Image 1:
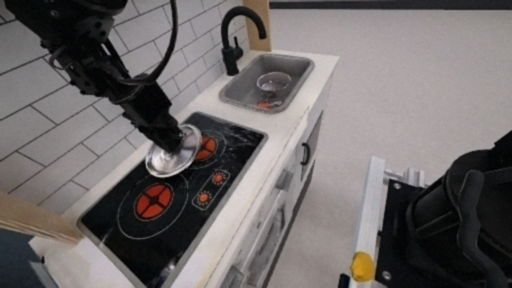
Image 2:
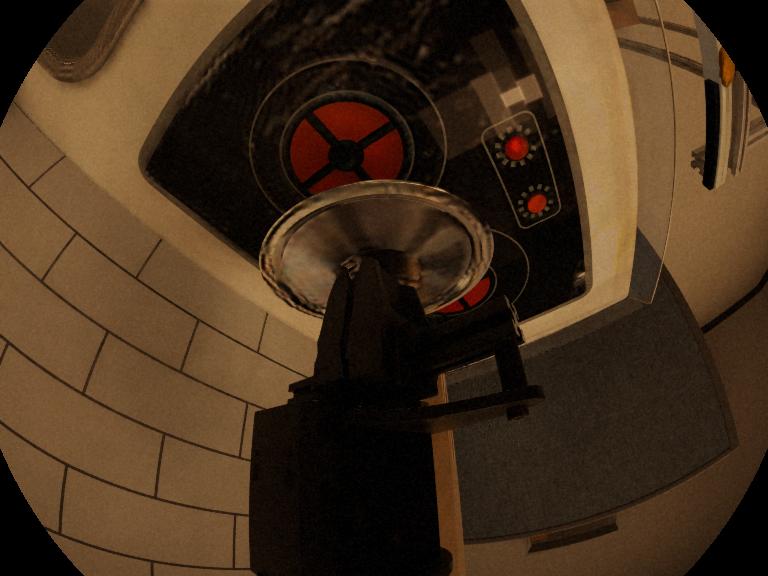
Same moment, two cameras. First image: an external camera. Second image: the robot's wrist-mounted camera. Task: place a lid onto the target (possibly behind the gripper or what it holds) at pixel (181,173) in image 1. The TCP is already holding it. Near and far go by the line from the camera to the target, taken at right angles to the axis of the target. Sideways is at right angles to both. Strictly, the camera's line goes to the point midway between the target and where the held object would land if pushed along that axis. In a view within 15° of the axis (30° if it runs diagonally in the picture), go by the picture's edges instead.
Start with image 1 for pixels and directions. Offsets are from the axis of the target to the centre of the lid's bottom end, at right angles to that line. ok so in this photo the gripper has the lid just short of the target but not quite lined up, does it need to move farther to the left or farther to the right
farther to the left

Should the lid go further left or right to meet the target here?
left

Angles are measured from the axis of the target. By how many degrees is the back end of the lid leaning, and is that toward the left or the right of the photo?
10°, toward the left.

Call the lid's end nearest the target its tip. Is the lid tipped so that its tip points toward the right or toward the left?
Its tip points toward the right.

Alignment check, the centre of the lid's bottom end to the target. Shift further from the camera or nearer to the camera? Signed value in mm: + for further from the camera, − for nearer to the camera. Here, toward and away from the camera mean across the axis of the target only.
-19.3

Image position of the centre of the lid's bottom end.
[174, 149]

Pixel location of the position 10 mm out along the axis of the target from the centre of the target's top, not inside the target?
[178, 169]

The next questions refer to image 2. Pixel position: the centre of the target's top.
[419, 233]

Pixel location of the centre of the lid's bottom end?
[378, 270]

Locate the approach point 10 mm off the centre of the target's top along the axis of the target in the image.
[421, 245]

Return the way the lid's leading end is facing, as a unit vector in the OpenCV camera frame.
[-0.09, -0.85, 0.52]

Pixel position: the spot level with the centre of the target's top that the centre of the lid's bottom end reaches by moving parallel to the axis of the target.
[377, 221]

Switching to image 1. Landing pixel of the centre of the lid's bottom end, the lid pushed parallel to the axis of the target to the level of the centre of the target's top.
[183, 161]
